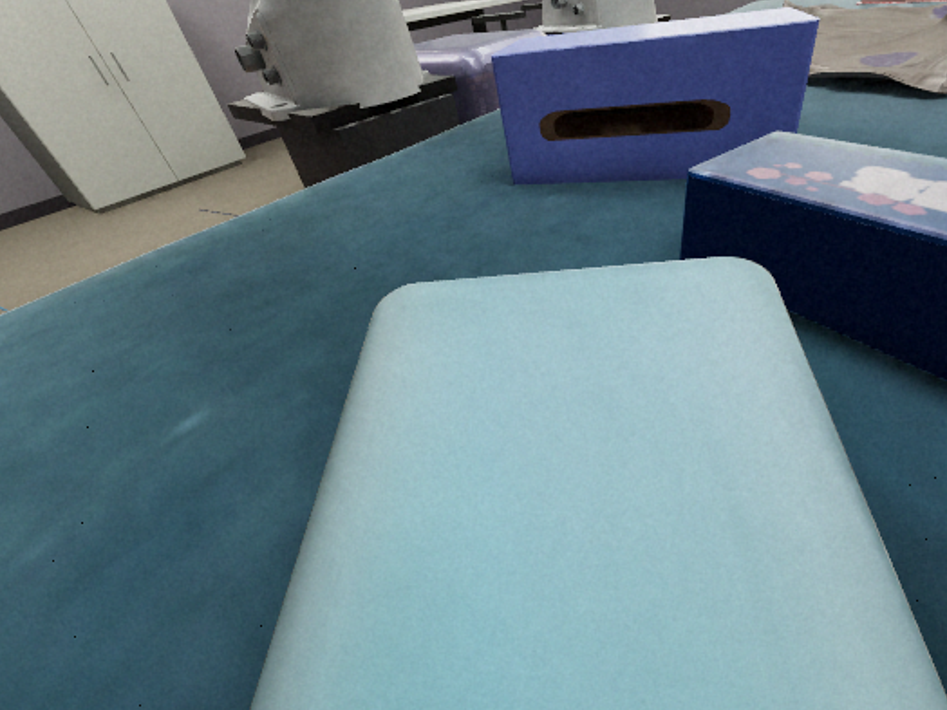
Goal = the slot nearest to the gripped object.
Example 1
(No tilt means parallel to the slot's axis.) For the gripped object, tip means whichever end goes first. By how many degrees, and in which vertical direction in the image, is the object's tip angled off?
13.3° up
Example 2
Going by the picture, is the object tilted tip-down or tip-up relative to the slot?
tip-up
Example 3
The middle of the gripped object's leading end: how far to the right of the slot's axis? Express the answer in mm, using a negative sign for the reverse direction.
-5.0
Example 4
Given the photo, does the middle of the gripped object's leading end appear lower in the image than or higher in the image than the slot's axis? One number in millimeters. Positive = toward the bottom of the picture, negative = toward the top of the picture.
-14.1
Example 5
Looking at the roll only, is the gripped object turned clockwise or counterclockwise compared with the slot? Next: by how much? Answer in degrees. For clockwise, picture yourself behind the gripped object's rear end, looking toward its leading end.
clockwise, 1.3°
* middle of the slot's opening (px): (630, 120)
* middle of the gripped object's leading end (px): (564, 275)
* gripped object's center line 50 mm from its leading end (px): (577, 572)
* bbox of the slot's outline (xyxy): [554, 103, 713, 137]
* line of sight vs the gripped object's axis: 46.4°
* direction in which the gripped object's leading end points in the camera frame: [-0.02, -0.79, 0.62]
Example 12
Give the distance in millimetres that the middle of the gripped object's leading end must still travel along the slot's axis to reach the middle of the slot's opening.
Hard to tell from nearly end-on: about 146 to 171 mm. A look from the side would settle it.
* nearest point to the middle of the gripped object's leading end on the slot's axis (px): (587, 335)
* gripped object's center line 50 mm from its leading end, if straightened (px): (485, 530)
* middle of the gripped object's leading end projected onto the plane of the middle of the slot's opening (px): (623, 88)
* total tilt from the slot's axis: 17.6°
